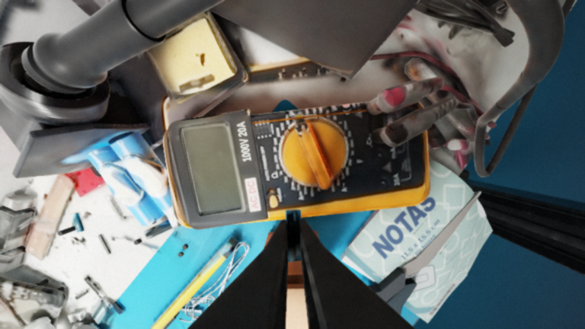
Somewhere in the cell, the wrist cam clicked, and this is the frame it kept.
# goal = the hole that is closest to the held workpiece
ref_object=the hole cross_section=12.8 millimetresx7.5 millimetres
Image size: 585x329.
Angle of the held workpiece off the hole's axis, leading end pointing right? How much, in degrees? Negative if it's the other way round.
0

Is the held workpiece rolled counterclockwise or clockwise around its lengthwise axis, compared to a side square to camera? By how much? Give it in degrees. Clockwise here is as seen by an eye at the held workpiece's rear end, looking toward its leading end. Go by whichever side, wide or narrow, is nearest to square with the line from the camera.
counterclockwise, 13°

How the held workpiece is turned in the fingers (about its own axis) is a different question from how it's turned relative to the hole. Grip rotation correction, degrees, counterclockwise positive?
-13°

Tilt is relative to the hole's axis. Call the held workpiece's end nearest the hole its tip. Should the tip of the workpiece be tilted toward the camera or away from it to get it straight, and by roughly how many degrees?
Away from the camera, 13°

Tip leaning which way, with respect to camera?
Toward the camera.

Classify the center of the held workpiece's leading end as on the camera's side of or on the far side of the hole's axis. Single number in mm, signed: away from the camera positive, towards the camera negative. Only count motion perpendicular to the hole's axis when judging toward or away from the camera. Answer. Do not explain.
1.8

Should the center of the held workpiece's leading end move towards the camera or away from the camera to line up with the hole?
towards

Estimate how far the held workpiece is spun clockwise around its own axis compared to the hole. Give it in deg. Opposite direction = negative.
-15

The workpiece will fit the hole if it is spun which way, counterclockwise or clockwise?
clockwise
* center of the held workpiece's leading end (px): (294, 260)
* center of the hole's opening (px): (292, 279)
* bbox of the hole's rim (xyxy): [281, 274, 304, 284]
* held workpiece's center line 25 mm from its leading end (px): (293, 216)
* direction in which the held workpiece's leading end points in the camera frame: [0.04, 0.99, -0.12]
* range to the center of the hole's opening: 12.8 cm
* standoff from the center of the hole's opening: 10.3 mm
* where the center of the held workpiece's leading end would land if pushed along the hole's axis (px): (295, 277)
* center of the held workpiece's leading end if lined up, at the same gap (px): (292, 262)
